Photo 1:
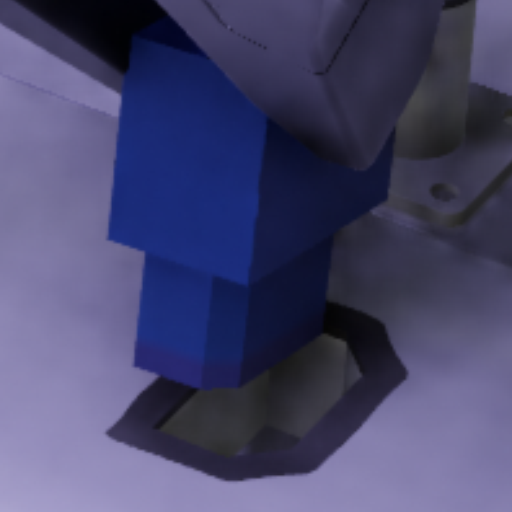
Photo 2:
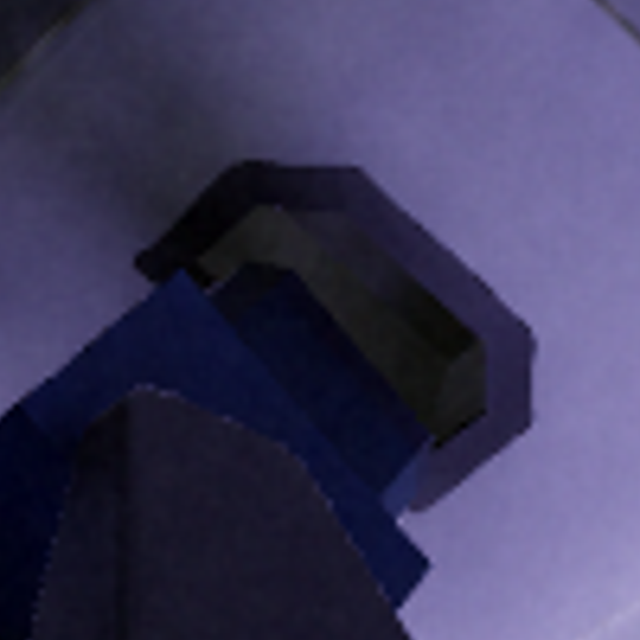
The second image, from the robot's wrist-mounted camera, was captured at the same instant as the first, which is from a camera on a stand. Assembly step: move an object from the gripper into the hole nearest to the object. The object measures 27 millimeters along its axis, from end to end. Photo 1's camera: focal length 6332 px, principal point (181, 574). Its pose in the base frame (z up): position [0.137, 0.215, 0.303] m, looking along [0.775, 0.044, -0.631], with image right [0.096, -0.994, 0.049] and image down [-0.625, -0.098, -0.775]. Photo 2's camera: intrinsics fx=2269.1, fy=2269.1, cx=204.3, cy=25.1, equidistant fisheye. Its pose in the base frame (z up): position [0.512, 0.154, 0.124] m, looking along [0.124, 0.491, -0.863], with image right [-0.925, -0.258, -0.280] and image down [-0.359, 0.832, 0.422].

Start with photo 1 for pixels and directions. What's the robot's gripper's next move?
Swing the object's back end 2° left and 12° to the near side, pivoting on its leading end. Shift the object 2.9 mm right. Then push it straight in.
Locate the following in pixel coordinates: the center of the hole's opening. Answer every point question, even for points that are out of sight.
(271, 385)
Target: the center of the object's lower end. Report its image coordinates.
(234, 346)
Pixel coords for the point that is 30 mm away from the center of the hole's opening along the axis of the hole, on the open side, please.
(295, 54)
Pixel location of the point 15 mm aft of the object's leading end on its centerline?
(254, 162)
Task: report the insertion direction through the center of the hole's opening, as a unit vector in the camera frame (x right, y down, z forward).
[-0.05, 0.77, 0.63]
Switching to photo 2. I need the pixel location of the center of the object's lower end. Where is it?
(318, 385)
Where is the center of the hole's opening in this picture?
(354, 323)
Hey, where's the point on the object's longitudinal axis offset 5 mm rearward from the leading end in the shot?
(280, 424)
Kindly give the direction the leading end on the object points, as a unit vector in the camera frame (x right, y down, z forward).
[0.47, -0.31, 0.83]
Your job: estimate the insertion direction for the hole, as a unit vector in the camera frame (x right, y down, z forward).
[0.28, -0.42, 0.86]
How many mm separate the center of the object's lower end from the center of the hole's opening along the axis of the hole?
2.9 mm
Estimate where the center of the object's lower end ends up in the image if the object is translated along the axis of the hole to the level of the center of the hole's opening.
(329, 357)
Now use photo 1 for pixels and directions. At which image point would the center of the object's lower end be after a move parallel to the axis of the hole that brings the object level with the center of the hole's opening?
(232, 377)
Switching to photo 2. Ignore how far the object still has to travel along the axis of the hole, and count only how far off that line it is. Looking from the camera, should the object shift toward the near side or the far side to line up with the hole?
Near side
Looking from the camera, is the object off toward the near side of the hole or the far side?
Far side
